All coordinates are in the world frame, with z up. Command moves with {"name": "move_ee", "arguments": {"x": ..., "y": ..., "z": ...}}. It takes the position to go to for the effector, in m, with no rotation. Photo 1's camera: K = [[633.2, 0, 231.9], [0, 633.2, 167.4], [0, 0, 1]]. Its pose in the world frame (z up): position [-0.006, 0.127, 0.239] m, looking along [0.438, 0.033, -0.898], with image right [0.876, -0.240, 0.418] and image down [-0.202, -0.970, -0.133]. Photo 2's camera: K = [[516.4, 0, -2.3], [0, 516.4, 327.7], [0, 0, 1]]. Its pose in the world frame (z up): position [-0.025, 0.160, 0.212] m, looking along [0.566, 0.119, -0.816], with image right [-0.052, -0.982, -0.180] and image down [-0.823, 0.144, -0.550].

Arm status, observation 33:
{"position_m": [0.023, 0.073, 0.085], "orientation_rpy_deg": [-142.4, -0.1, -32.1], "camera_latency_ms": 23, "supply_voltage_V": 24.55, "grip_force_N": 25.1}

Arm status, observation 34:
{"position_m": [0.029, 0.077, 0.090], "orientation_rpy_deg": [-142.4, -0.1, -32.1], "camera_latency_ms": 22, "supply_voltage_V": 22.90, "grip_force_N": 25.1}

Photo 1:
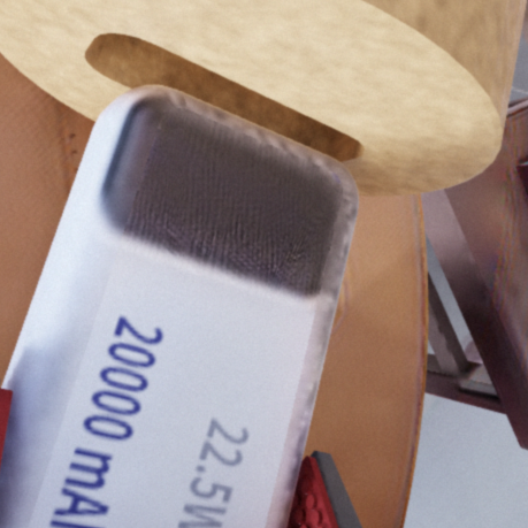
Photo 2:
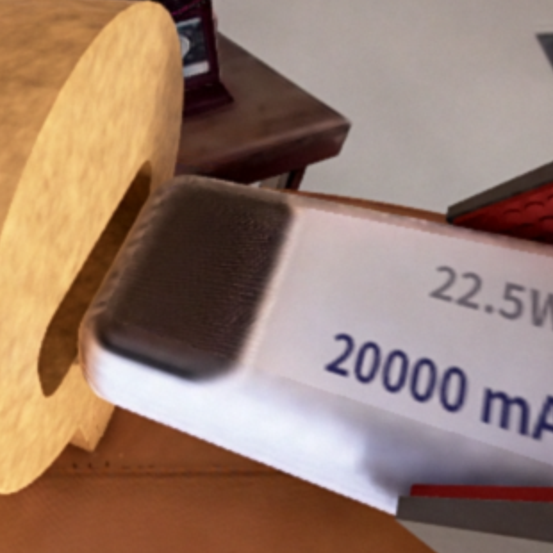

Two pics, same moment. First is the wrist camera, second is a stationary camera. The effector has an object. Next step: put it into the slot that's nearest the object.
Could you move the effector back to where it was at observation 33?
{"name": "move_ee", "arguments": {"x": 0.023, "y": 0.073, "z": 0.085}}
